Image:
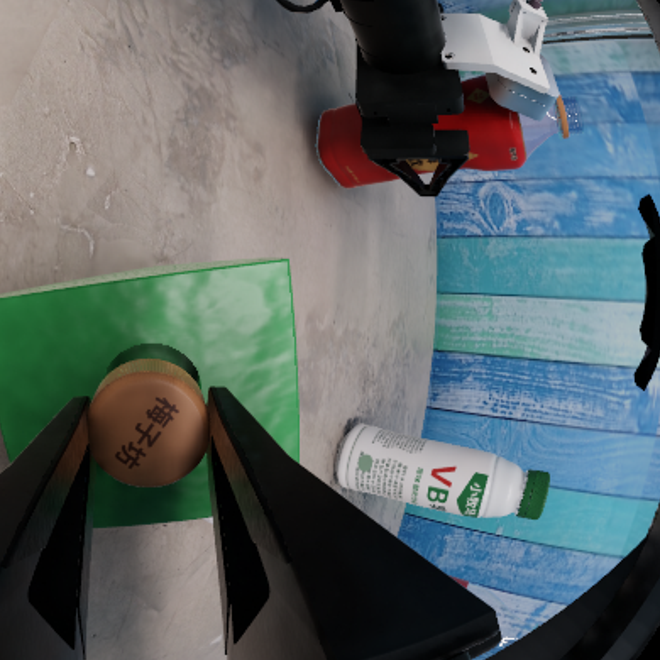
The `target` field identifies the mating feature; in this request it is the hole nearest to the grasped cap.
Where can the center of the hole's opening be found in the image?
(151, 392)
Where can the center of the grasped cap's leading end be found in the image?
(148, 413)
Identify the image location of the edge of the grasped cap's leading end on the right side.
(205, 416)
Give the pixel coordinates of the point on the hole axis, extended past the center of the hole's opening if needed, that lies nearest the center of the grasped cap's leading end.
(150, 421)
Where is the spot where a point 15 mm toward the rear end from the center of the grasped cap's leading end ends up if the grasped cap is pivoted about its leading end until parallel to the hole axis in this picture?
(147, 438)
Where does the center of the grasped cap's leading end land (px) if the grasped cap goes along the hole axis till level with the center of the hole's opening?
(150, 385)
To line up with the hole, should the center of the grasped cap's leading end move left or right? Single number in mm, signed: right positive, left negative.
0.4
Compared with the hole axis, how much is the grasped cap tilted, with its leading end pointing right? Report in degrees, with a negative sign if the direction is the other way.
0
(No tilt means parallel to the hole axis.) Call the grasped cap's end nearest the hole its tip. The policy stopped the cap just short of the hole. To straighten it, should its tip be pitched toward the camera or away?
Its tip should be pitched toward the camera.
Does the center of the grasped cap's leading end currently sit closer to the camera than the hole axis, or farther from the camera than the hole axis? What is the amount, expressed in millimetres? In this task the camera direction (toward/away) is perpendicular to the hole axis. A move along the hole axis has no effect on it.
closer, 2.3 mm
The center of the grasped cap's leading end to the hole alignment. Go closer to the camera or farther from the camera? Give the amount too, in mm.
farther, 2.3 mm
